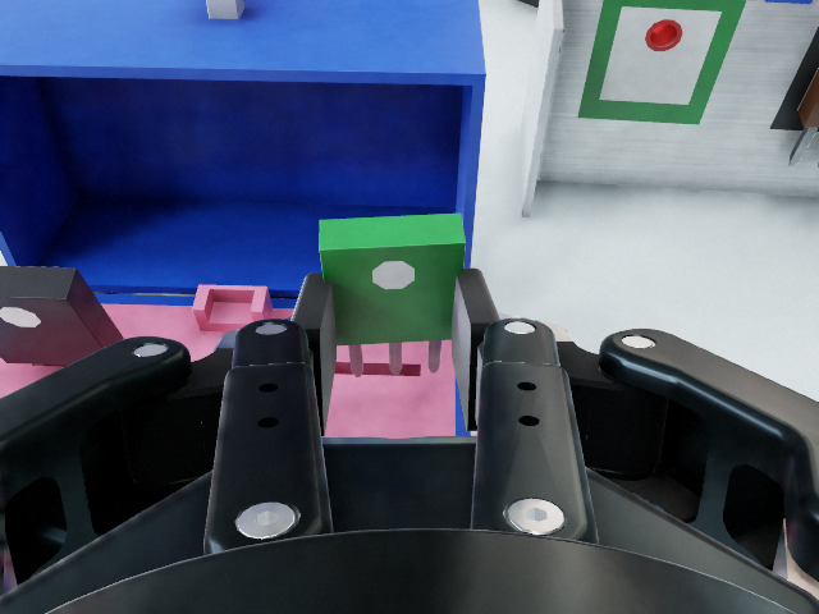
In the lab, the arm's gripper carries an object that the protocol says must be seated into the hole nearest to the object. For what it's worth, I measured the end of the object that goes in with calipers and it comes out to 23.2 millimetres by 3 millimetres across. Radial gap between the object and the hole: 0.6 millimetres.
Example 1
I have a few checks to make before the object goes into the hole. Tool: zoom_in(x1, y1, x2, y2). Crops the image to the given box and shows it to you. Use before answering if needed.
zoom_in(240, 170, 550, 480)
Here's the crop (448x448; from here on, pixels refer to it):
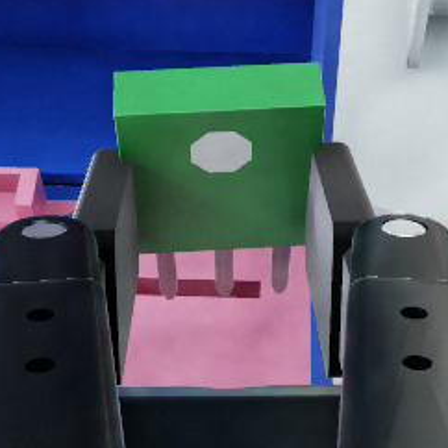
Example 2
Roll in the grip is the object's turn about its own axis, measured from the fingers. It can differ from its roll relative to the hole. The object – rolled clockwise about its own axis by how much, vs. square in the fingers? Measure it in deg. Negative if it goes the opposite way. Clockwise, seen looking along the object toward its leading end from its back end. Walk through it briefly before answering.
Across its leading end, its midline runs from [165, 297] to [283, 291]
Square in the fingers, that would run from [165, 295] to [283, 293]
So it's rolled about 3° counterclockwise
Answer: -3
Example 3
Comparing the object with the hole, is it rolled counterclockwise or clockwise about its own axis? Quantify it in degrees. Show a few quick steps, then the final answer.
Across its leading end, its midline runs from [165, 297] to [283, 291]
Matched to the hole, that would run from [165, 292] to [283, 295]
So it's rolled about 6° counterclockwise
Answer: Counterclockwise, 6°
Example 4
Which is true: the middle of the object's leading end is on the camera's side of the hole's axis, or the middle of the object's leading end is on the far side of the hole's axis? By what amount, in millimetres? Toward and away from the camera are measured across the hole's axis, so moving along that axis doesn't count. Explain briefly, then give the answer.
Leading end at [224, 294], hole at [196, 288]
Gap along the axis ≈ 8.0 mm
Pushed straight in, it lands at [225, 317]
Its miss has a component of 30.8 px towards the camera
Scale that way ≈ 4.43 px/mm
Offset = 30.8 / 4.43 = 7.0 mm
Answer: Camera's side, 7.0 mm
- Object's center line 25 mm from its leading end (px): [222, 211]
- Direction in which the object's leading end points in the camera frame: [0.00, 0.62, 0.78]
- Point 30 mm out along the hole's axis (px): [190, 191]
